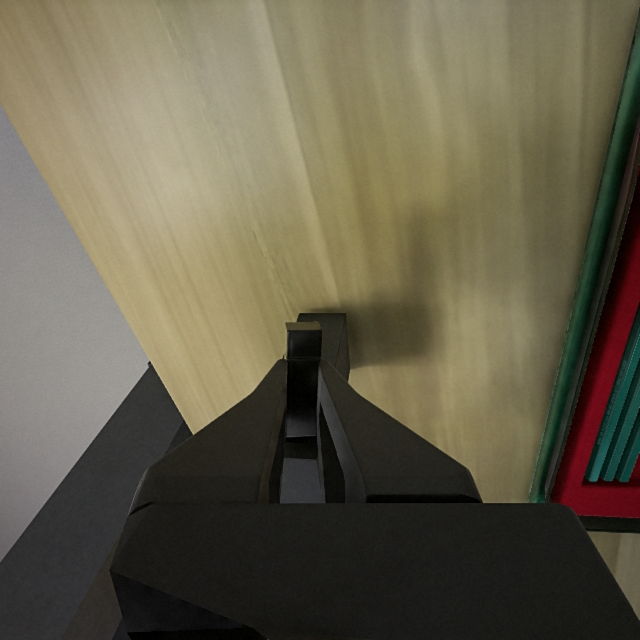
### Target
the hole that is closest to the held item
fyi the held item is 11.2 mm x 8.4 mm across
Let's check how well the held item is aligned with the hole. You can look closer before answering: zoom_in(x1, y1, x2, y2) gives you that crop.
zoom_in(200, 320, 380, 500)
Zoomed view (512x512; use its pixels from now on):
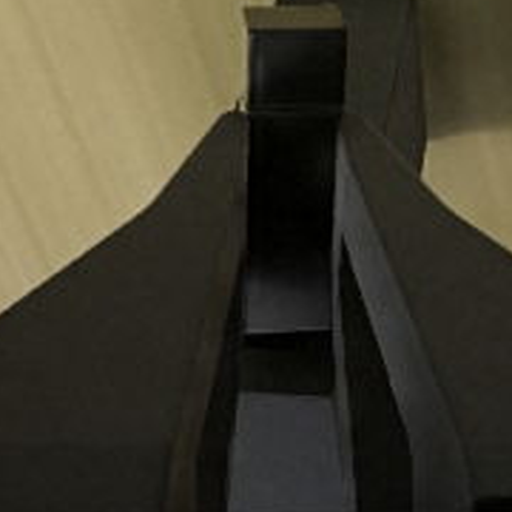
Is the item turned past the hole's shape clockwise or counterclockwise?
counterclockwise
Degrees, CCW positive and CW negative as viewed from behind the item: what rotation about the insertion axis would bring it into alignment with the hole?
-18°
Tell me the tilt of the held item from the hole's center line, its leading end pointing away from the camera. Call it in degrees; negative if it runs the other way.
-11
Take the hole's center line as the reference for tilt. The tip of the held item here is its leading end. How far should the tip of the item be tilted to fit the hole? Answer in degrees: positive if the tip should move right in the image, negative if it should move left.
+9°
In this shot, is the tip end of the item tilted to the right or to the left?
It's tilted to the left.
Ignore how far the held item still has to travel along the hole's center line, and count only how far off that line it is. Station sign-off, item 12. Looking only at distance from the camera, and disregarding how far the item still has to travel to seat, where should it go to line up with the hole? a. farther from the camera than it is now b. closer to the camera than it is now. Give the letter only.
a
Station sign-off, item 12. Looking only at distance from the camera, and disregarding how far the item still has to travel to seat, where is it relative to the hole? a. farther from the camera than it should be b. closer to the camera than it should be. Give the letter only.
b
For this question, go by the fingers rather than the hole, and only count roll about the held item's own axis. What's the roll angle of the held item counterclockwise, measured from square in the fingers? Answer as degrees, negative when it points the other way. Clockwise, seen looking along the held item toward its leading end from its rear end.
6
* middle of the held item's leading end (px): (285, 314)
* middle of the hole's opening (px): (252, 321)
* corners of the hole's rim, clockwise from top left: (215, 293), (304, 297), (291, 350), (198, 345)
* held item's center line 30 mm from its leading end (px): (292, 87)
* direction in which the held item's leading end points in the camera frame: [-0.04, 0.95, 0.32]
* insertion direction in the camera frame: [0.09, 0.85, 0.51]
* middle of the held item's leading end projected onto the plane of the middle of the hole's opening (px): (288, 336)
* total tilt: 15 degrees
